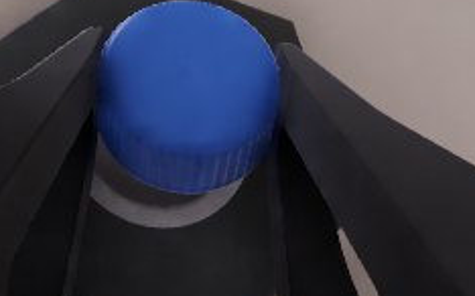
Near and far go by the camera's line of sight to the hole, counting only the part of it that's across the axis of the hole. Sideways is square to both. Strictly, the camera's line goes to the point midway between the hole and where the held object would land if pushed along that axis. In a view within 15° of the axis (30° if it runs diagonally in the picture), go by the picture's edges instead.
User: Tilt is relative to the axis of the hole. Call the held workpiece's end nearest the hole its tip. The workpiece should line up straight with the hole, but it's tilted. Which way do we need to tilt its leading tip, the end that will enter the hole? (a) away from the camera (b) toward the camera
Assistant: a

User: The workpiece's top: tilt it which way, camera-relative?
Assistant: Toward the camera.

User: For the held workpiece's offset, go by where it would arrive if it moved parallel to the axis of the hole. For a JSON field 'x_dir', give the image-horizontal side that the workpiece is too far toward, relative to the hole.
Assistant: right

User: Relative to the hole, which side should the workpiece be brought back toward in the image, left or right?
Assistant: Left

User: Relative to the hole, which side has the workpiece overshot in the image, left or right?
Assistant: Right

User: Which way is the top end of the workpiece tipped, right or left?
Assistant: It's tipped left.

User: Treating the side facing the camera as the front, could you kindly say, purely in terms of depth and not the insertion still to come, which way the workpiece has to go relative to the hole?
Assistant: Toward the back

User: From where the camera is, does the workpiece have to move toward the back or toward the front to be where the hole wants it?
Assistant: back

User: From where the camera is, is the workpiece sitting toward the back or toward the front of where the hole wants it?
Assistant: front
